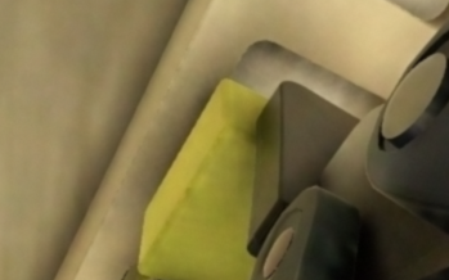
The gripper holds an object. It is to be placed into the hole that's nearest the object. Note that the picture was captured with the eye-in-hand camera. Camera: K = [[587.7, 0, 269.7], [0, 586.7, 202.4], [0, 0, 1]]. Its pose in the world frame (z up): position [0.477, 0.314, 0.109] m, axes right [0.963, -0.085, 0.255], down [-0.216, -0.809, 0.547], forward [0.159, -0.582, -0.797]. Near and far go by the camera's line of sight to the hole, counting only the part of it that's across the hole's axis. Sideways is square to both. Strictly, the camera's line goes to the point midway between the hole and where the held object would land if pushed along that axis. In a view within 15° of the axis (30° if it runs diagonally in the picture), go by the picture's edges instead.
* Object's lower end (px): [258, 181]
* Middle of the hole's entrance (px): [288, 153]
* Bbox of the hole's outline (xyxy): [165, 32, 409, 246]
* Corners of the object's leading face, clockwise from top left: [223, 73], [376, 150], [285, 265], [143, 211]
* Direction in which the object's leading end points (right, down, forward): [-0.09, -0.60, 0.80]
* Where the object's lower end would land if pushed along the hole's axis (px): [246, 157]
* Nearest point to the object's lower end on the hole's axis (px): [302, 177]
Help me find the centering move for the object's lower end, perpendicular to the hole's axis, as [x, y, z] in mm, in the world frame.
[8.3, -1.1, 0.0]
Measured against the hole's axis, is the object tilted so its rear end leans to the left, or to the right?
Left
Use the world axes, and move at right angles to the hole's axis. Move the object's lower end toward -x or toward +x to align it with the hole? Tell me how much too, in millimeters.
+x, 8.3 mm
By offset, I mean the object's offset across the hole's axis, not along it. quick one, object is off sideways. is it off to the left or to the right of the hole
to the left
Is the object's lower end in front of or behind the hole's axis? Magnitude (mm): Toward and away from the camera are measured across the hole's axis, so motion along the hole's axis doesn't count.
In front, 3.7 mm
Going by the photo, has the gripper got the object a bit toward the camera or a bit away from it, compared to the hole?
A bit toward the camera, 3.7 mm.
